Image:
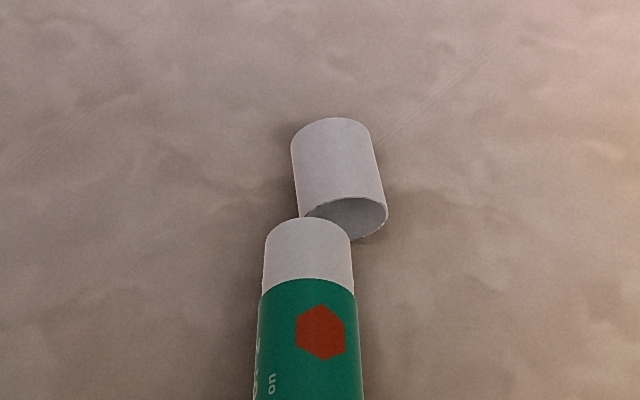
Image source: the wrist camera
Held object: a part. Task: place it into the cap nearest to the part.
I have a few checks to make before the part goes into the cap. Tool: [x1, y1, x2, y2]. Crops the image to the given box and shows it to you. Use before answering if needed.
[160, 90, 470, 400]
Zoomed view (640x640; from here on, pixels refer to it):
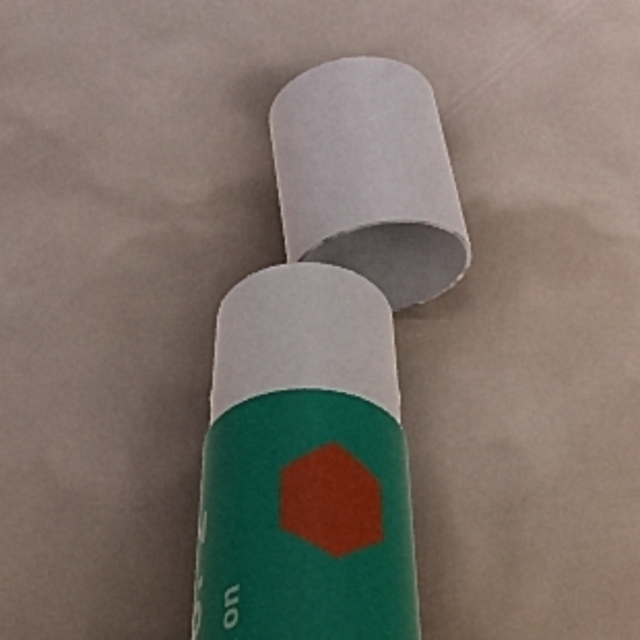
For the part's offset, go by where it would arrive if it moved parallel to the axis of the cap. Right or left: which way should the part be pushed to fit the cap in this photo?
It should be pushed to the right.
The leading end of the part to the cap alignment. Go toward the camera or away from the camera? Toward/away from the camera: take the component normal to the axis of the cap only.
away
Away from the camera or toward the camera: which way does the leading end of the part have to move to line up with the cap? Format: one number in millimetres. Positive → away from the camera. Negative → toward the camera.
2.5
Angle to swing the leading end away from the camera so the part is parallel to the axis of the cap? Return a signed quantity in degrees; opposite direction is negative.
-12
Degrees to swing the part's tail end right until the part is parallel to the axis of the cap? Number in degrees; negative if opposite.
6
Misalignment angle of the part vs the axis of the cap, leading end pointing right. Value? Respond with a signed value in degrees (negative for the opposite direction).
6
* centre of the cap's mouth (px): [381, 270]
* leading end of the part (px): [304, 319]
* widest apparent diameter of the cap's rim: 174 px
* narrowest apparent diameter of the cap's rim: 86 px
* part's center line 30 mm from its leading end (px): [306, 586]
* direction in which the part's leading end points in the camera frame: [-0.02, -0.71, 0.70]
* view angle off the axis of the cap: 60 deg
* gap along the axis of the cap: 5.7 mm
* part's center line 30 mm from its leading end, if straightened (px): [347, 611]
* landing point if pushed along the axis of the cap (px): [298, 272]
